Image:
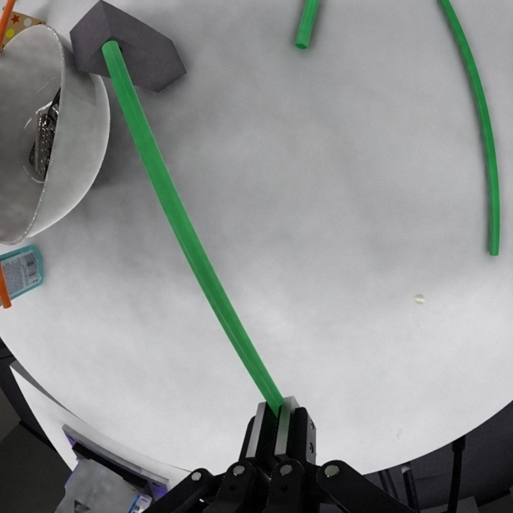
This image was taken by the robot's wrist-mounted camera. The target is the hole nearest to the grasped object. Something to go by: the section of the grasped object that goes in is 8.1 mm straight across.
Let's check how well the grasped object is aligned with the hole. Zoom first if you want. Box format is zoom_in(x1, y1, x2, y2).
zoom_in(60, 0, 160, 100)
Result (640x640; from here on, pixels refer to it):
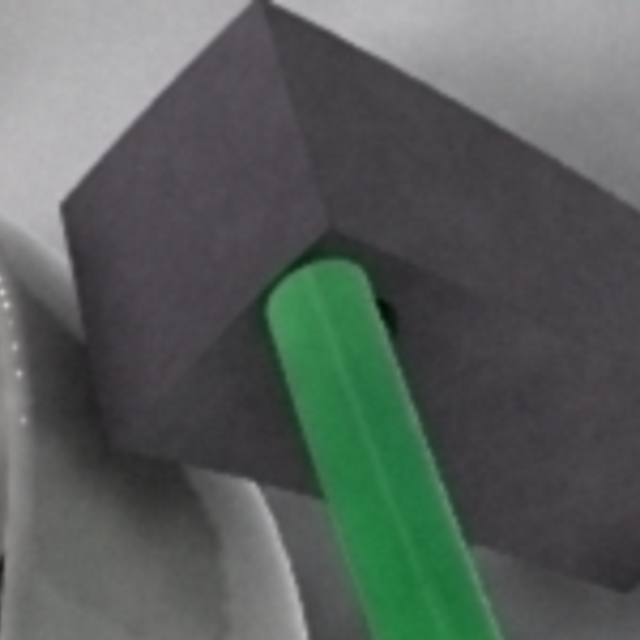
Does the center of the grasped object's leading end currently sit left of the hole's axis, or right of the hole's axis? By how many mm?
Left, 0.7 mm
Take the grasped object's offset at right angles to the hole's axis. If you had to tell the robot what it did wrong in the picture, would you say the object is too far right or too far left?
I'd say it's too far left.
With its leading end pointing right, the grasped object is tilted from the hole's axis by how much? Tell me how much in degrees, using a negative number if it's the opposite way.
-1
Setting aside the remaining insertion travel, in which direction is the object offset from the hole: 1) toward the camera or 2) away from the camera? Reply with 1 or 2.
1
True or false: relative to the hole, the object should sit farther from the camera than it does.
True
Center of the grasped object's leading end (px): [316, 296]
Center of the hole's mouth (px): [339, 339]
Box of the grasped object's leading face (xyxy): [266, 259, 366, 333]
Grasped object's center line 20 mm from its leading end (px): [374, 463]
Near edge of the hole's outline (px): [328, 303]
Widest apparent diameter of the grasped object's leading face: 106 px
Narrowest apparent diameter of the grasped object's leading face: 64 px
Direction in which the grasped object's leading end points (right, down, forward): [-0.42, -0.89, -0.17]
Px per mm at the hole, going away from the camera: 7.2
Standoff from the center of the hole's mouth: 2.1 mm
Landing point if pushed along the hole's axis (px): [311, 280]
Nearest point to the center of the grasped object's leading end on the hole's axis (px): [344, 355]
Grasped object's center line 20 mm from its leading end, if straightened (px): [373, 469]
